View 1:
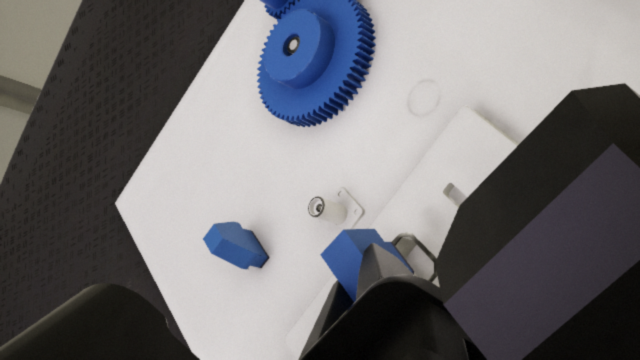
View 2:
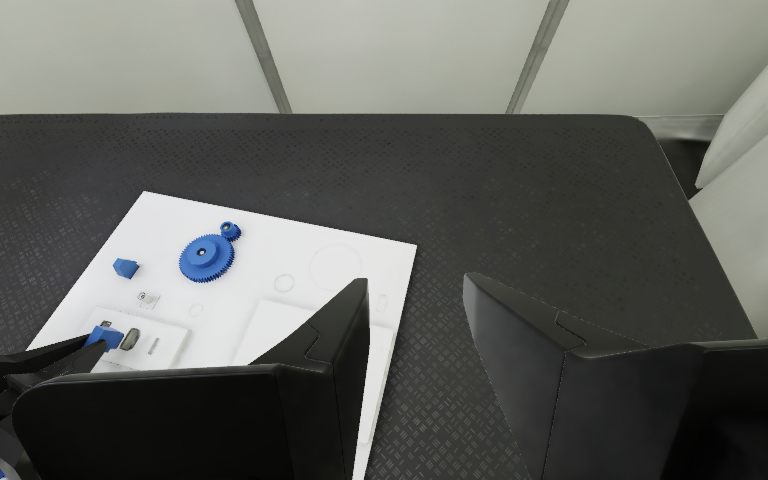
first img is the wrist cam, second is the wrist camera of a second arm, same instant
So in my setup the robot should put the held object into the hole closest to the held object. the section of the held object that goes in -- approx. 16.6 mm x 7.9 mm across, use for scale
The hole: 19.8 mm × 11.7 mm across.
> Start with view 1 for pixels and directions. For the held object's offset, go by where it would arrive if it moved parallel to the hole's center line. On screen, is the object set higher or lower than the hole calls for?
lower
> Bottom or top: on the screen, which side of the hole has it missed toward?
bottom
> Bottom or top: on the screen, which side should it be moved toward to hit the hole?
top
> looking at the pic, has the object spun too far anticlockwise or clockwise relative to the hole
clockwise
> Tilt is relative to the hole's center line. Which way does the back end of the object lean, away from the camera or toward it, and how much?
Toward the camera, 6.8 degrees.
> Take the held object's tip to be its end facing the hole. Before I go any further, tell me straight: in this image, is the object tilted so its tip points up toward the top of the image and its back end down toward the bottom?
Yes
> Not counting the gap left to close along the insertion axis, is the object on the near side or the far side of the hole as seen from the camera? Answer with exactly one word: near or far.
near
